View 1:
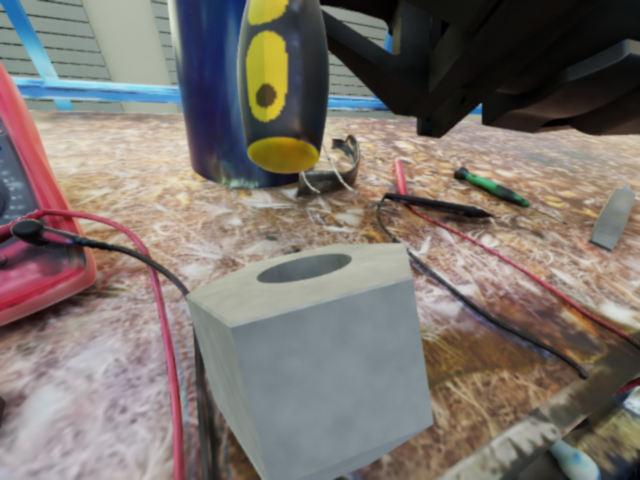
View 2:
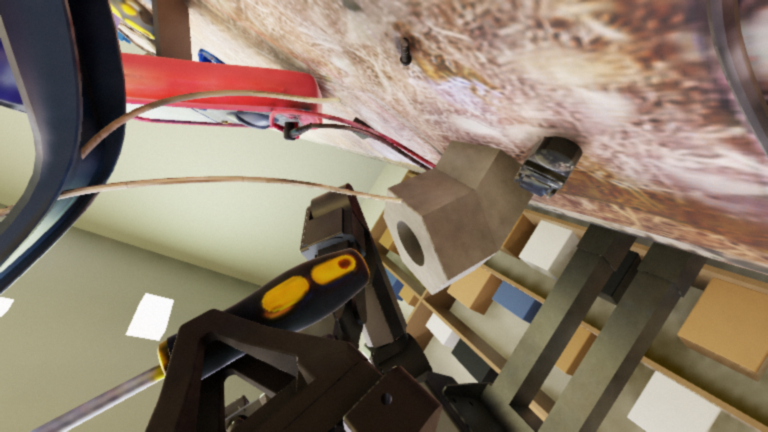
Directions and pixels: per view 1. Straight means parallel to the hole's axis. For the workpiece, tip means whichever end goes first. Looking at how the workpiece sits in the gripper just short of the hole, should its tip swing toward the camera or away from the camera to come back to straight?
Its tip should swing 13° away from the camera.

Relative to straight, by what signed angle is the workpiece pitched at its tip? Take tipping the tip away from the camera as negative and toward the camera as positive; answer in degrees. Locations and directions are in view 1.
+13°

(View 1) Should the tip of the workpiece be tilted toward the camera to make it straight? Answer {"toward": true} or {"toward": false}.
{"toward": false}

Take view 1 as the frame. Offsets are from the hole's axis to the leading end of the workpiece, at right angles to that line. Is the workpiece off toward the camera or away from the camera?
away from the camera

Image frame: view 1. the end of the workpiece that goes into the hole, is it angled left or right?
left

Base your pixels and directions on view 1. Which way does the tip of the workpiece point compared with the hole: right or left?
Left

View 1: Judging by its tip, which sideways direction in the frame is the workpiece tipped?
Left
